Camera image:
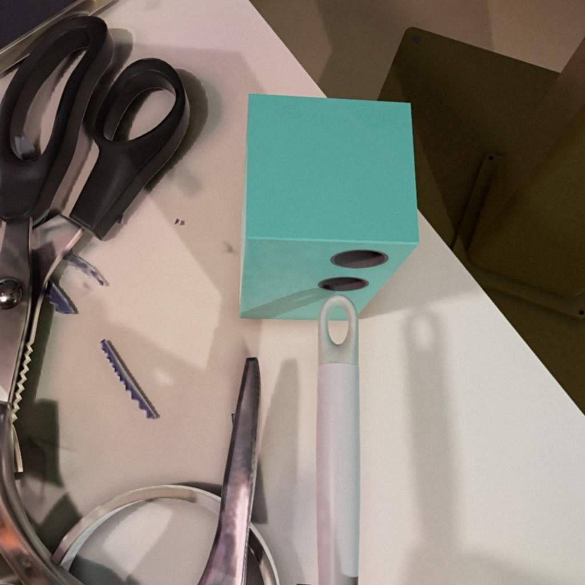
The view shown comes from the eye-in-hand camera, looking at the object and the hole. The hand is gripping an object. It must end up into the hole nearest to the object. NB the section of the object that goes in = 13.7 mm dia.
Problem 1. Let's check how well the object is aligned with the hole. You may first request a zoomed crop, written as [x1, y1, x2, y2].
[270, 230, 460, 420]
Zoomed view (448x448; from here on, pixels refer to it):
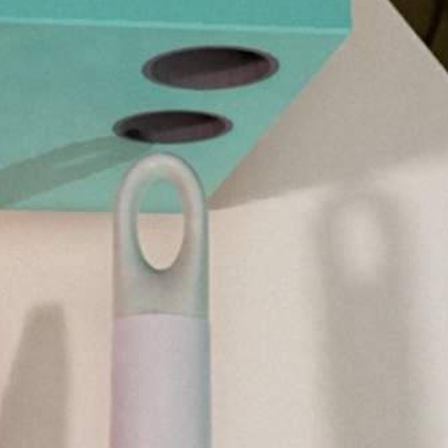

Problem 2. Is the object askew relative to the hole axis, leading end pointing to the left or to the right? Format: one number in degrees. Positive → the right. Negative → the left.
1.1

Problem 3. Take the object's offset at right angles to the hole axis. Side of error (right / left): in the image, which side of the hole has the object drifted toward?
Left

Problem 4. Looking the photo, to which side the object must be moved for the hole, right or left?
Right

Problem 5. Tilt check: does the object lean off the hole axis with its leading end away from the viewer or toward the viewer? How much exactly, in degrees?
away, 3.7°

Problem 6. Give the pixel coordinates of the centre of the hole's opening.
x=172, y=127

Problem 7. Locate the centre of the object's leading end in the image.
x=160, y=153

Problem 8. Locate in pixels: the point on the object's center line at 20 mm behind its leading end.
x=160, y=290

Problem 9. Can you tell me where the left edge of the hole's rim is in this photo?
x=118, y=129

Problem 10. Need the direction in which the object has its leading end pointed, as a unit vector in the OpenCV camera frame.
[0.02, -0.94, 0.33]

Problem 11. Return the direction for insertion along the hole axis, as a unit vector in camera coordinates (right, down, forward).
[0.00, -0.96, 0.27]

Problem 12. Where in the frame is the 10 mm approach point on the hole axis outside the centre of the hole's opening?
x=174, y=195

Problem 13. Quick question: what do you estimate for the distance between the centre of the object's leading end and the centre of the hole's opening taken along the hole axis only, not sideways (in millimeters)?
3.8 mm

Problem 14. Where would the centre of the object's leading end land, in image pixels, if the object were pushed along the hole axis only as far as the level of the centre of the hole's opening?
x=160, y=128
